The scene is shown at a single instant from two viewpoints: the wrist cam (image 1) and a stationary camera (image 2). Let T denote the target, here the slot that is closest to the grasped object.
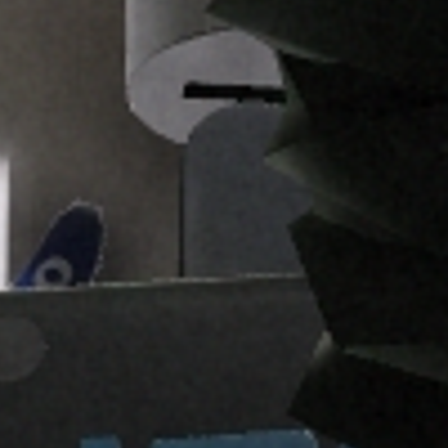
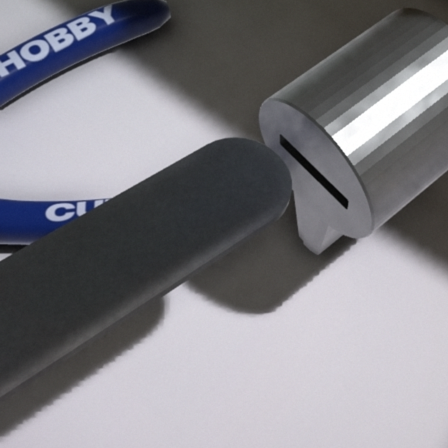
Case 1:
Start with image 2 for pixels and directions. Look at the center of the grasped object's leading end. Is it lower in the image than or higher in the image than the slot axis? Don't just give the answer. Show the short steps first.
Leading end at [279, 159], slot at [313, 171]
Gap along the axis ≈ 8.0 mm
Pushed straight in, it lands at [307, 139]
Its miss has a component of 29.5 px up in the image
Scale that way ≈ 4.49 px/mm
Offset = 29.5 / 4.49 = 6.6 mm
Final answer: higher
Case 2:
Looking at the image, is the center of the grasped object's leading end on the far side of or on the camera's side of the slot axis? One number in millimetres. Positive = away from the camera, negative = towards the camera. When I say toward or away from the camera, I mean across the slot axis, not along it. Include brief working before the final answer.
Image 2: leading end at [279, 159], slot at [313, 171]
Image 1: leading end at [260, 107], slot at [264, 94]
Let g be the gap along the axis, d the offset away from image 2's camera, and s the offset downward in image 2
s ≈ -6.6 mm
In image 2 it looks 4.2 mm out along the axis: 0.93 g + 0.36 d + 0.01 s = 4.2
In image 1 it looks -0.6 mm across the axis (right is positive): -0.55 d + 0.83 s = -0.6
Solving: g = 8.0 mm, d = -8.9 mm
Final answer: -8.9
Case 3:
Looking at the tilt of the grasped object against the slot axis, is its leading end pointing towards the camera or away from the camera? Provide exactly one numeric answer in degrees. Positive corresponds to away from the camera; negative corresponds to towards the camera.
7
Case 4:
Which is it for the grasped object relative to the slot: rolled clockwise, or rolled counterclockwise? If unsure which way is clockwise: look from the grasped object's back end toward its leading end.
clockwise
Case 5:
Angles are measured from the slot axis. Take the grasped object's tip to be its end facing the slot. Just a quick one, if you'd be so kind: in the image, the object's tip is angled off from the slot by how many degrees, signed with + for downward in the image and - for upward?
+4°
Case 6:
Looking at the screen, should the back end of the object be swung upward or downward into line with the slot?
downward
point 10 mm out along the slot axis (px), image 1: [266, 156]
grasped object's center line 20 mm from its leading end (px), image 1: [264, 232]
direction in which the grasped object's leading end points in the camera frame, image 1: [-0.08, -0.79, 0.61]
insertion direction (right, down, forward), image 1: [-0.08, -0.87, 0.49]
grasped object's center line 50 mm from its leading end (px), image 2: [68, 287]
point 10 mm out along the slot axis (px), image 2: [280, 196]
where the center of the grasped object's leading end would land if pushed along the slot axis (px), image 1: [258, 56]
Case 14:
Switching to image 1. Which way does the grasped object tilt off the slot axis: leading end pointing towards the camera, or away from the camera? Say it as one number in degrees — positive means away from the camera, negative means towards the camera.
8
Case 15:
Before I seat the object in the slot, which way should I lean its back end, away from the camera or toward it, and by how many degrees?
Away from the camera, by 8 degrees.
